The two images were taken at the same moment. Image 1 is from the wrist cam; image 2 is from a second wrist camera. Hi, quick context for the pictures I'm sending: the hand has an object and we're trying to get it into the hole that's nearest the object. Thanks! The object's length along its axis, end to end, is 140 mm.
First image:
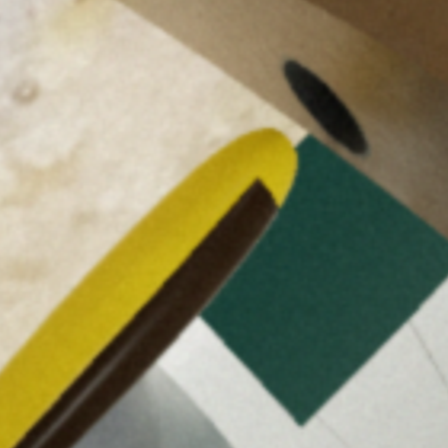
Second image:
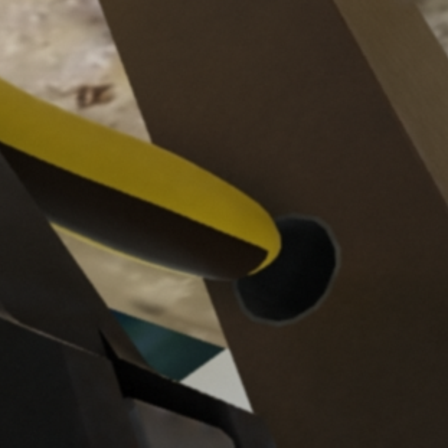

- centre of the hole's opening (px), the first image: (325, 108)
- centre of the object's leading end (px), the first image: (285, 141)
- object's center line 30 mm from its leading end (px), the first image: (76, 366)
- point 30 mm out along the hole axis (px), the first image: (106, 315)
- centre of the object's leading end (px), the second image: (260, 253)
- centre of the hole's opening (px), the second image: (285, 268)
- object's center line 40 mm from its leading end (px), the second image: (49, 164)
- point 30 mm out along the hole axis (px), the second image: (119, 187)
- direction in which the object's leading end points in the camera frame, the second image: [0.62, 0.34, 0.70]
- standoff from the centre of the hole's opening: 5.4 mm
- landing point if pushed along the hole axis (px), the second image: (287, 266)
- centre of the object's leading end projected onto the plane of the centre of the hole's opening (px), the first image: (323, 105)
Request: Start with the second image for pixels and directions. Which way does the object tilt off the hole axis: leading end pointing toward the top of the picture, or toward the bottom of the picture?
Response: up
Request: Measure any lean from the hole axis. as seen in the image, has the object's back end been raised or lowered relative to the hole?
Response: it's been lowered.
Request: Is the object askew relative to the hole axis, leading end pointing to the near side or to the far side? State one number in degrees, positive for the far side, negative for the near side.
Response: +8
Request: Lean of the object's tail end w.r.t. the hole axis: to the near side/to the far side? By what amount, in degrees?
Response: near side, 8°
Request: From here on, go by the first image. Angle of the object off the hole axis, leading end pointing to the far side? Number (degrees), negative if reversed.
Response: +7
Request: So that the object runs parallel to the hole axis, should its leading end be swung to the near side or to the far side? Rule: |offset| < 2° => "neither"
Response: near side
